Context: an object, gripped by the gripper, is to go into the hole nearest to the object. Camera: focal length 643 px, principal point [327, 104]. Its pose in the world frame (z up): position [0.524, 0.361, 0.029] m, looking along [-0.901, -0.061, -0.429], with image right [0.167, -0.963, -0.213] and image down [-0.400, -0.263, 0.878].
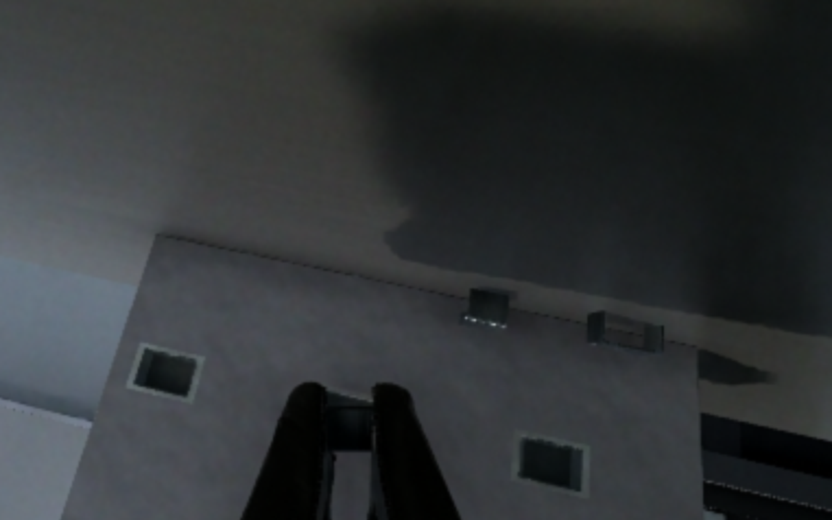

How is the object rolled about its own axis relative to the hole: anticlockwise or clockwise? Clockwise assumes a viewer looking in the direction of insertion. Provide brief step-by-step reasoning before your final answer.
Across its leading end, its midline runs from [315, 426] to [381, 426]
Matched to the hole, that would run from [316, 418] to [380, 433]
So it's rolled about 12° anticlockwise
So: Anticlockwise
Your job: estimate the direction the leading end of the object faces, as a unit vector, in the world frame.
[-0.98, -0.17, -0.07]
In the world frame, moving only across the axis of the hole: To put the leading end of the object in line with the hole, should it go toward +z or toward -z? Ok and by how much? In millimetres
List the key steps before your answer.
Move to the right ≈ 0.2 mm, along [0.20, -0.96, -0.21]
Move toward the bottom of the picture ≈ -1.8 mm, along [0.04, -0.21, 0.98]
z: 0.2 × -0.21 + -1.8 × 0.98 = -1.8 mm
So: 1.8 mm -z
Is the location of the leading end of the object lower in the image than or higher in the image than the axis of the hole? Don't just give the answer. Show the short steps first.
Leading end at [348, 426], hole at [350, 415]
Gap along the axis ≈ 27.2 mm
Pushed straight in, it lands at [349, 426]
Its miss has a component of 10.2 px toward the bottom of the picture
Scale that way ≈ 5.68 px/mm
Offset = 10.2 / 5.68 = 1.8 mm
So: Lower
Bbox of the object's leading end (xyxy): [315, 405, 381, 447]
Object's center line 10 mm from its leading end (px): [349, 432]
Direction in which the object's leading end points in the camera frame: [0.02, 0.38, 0.93]
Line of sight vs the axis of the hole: 1°
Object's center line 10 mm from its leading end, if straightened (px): [347, 426]
